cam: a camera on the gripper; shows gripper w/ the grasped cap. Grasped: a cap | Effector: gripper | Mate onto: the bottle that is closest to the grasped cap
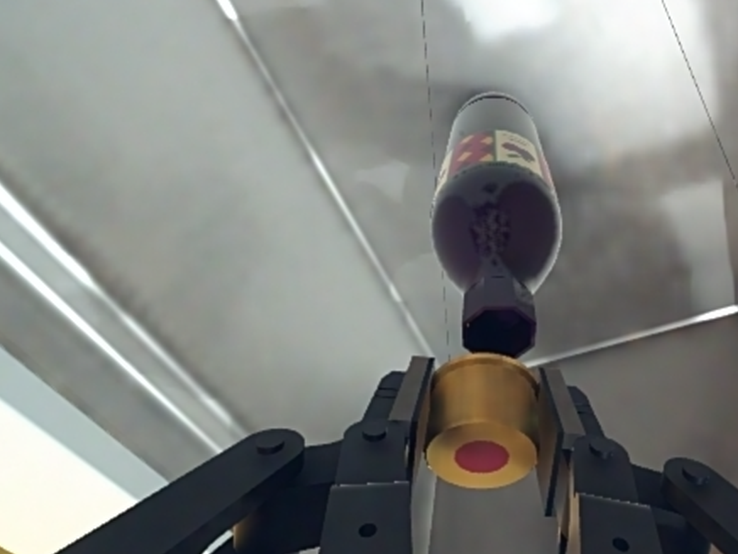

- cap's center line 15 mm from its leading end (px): (482, 440)
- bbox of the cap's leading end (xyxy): [427, 353, 539, 429]
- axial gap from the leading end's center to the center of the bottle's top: 22.3 mm
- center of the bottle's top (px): (499, 334)

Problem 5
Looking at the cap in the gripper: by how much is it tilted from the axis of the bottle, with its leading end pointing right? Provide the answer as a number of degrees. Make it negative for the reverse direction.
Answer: 1

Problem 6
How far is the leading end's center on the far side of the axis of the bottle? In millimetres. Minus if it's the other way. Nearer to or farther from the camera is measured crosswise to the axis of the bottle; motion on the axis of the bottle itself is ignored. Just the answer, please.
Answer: 2.7

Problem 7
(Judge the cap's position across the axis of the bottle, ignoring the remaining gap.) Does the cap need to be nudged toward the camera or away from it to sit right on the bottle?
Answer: Toward it
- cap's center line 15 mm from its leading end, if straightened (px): (483, 439)
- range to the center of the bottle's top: 15.3 cm
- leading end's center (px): (483, 393)

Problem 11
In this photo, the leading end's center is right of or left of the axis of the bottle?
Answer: left
